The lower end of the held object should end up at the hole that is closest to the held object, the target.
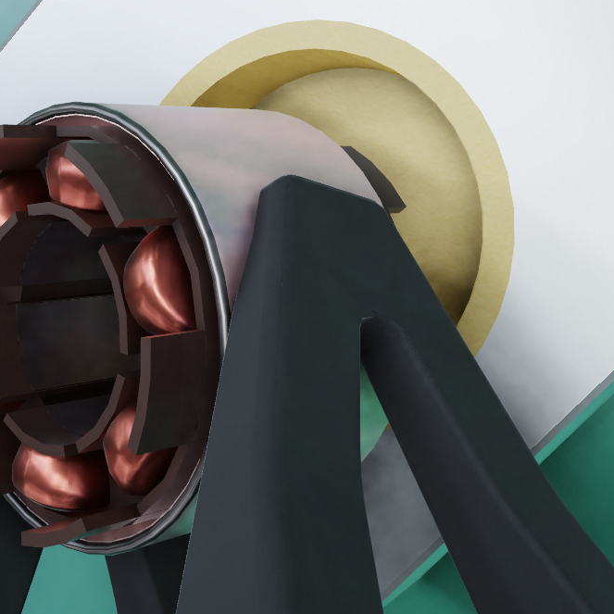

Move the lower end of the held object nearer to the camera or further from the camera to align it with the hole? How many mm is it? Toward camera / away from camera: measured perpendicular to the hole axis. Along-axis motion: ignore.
Further, 5.0 mm
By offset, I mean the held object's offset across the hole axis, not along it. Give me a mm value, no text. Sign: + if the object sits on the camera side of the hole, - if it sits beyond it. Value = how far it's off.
5.0
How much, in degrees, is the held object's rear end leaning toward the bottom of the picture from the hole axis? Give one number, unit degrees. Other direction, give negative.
+5
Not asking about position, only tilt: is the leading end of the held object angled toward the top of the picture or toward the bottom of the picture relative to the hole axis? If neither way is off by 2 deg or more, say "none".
Up
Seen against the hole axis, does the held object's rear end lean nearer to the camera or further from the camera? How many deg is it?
Further, 20 deg
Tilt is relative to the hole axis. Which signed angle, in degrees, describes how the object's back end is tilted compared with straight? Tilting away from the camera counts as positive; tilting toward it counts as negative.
+20°
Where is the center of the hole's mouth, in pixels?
(302, 227)
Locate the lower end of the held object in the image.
(294, 298)
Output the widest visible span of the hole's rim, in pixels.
363 px
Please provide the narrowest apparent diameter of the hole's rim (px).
337 px
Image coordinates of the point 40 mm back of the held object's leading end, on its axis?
(20, 331)
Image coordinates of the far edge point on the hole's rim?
(142, 223)
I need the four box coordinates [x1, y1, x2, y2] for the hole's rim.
[143, 50, 482, 412]
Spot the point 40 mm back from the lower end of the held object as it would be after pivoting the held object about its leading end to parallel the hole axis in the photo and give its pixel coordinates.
(132, 303)
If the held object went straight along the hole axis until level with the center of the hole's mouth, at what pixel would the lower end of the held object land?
(335, 296)
